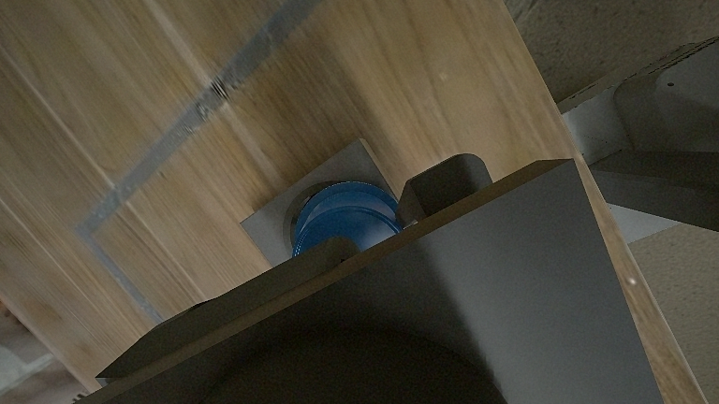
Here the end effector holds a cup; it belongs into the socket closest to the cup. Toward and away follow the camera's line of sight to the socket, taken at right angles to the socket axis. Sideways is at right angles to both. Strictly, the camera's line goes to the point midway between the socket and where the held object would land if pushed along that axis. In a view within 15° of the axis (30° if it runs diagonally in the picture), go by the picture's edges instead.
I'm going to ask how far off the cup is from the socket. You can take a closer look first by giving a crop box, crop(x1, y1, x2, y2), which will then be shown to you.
crop(260, 100, 480, 320)
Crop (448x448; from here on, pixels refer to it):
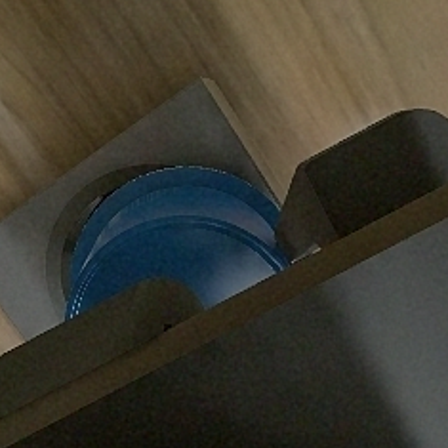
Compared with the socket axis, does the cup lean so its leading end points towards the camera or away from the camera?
Away
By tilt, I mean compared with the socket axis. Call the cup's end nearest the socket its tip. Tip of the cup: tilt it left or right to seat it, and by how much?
Right by 6°
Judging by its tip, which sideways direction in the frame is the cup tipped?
Left
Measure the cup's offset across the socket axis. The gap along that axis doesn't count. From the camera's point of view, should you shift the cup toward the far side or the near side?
The far side
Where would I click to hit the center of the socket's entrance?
(158, 285)
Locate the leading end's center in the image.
(188, 280)
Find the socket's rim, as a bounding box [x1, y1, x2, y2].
[60, 181, 265, 377]
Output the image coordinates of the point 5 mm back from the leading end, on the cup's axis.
(188, 285)
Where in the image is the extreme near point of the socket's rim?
(208, 196)
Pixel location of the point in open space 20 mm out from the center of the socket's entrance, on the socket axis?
(143, 308)
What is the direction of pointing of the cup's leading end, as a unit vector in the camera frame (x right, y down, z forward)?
[-0.02, -0.14, 0.99]
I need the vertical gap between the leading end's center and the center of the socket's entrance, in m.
0.0111 m
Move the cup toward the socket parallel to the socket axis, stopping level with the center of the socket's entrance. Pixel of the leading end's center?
(193, 269)
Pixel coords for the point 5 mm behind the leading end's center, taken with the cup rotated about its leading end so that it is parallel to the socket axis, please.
(185, 286)
